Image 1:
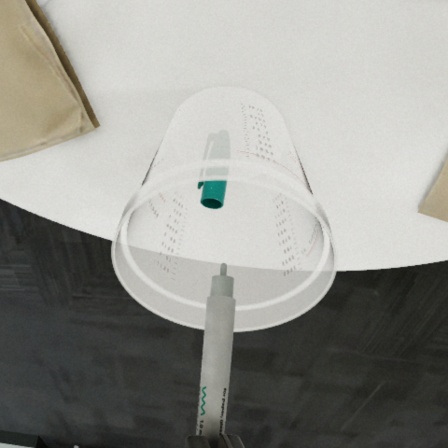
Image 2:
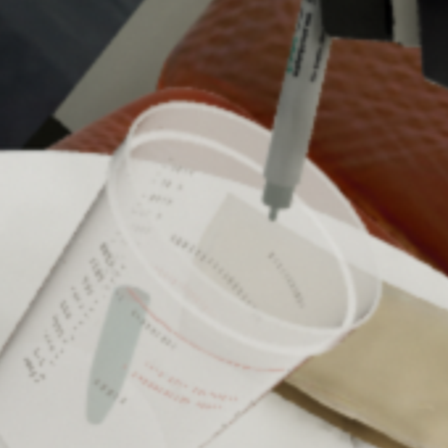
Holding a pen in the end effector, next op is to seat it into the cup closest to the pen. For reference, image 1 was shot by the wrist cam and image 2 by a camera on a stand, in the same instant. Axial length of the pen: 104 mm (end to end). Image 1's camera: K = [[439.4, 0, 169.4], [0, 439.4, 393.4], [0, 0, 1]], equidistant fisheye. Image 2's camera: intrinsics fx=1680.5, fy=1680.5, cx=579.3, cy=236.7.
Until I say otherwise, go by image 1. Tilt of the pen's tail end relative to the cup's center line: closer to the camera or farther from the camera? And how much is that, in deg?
25° farther
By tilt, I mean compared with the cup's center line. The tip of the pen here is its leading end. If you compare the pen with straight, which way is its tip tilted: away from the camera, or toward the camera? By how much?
Toward the camera, 25 degrees
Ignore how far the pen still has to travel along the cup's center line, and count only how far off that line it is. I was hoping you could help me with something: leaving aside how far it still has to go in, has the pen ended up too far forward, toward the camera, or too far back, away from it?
forward
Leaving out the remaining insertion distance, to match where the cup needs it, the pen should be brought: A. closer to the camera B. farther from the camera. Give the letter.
B
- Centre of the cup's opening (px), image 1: [223, 269]
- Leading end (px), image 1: [223, 262]
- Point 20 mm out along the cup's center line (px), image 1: [222, 306]
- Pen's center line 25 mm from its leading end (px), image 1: [219, 322]
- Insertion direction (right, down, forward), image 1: [0.10, -0.90, 0.43]
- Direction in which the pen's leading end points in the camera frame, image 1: [0.09, -1.00, 0.00]
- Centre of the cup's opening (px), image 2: [260, 213]
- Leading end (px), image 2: [271, 220]
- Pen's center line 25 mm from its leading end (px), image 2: [287, 149]
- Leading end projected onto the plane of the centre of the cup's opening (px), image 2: [271, 221]
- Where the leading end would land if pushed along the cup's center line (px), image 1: [223, 262]
